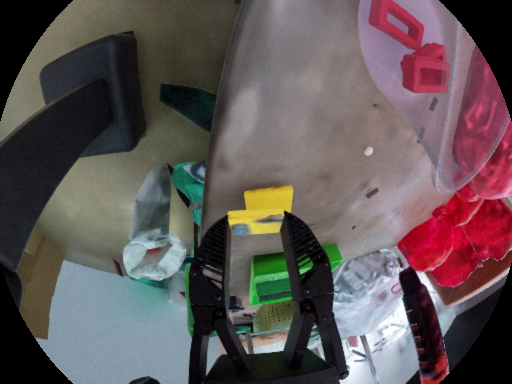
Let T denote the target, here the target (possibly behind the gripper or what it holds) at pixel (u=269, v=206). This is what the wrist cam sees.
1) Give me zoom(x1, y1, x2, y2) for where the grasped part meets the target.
zoom(200, 150, 330, 280)
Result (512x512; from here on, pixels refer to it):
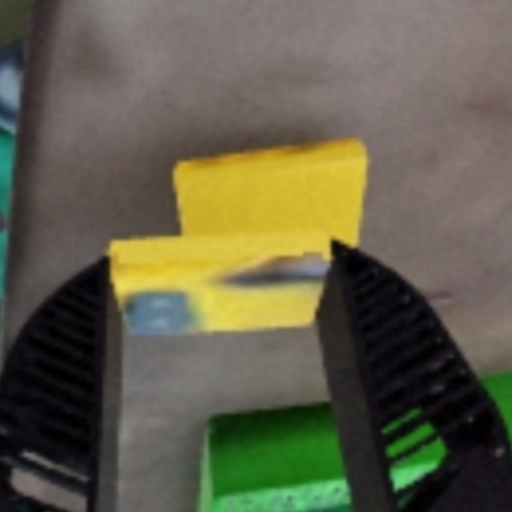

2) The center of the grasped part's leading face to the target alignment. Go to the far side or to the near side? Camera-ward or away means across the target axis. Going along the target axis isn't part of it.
far side

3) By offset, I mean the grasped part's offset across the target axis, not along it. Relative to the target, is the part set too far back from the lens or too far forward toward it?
Too far forward toward the lens, 5 mm.

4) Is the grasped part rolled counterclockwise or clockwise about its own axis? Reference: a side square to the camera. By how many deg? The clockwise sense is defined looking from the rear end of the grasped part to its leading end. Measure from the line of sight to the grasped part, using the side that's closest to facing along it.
clockwise, 2°

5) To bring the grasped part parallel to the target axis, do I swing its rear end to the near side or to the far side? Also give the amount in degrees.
near side, 9°

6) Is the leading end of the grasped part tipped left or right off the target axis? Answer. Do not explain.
right

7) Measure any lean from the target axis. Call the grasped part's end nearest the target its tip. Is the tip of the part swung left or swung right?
It's swung right.

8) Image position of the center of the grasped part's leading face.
(218, 271)

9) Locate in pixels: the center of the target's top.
(274, 222)

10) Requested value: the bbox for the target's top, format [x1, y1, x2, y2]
[175, 157, 370, 278]

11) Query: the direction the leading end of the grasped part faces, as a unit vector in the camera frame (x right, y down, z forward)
[-0.06, -0.82, 0.57]

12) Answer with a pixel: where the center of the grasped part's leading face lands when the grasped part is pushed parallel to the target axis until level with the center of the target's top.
(209, 218)
